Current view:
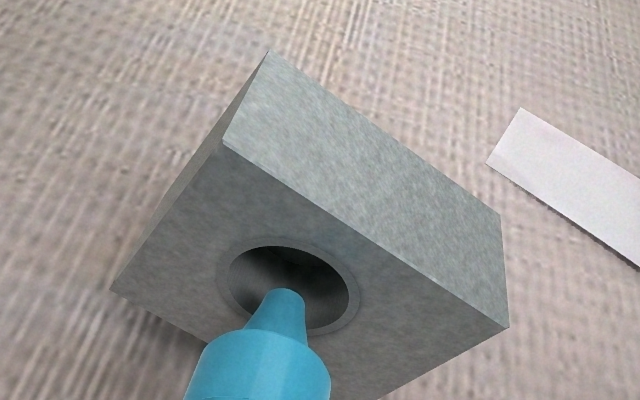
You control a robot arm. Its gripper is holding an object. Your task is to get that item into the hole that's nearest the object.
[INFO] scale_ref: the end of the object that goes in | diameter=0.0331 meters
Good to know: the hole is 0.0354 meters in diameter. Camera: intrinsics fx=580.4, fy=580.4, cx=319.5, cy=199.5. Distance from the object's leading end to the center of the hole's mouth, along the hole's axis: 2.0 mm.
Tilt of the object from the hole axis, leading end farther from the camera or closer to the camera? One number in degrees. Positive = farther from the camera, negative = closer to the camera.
4.5
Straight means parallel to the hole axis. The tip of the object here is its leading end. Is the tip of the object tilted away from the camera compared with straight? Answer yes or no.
yes
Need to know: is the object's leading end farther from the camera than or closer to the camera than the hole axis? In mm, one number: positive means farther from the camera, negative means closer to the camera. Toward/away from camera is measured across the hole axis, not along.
1.9
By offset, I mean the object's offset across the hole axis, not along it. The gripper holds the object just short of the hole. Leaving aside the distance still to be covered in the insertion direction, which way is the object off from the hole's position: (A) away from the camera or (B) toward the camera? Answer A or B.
A
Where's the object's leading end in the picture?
[285, 300]
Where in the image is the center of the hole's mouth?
[287, 290]
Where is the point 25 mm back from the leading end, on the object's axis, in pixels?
[265, 373]
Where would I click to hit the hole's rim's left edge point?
[226, 273]
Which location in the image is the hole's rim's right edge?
[347, 307]
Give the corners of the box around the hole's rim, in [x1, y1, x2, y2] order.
[226, 245, 348, 329]
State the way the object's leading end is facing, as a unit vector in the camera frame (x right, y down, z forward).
[0.15, -0.59, 0.80]
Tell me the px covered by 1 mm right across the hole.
3.5
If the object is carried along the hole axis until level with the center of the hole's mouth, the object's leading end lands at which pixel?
[286, 294]
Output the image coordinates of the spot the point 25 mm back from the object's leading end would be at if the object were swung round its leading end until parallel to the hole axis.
[263, 377]
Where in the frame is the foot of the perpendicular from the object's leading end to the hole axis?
[285, 296]
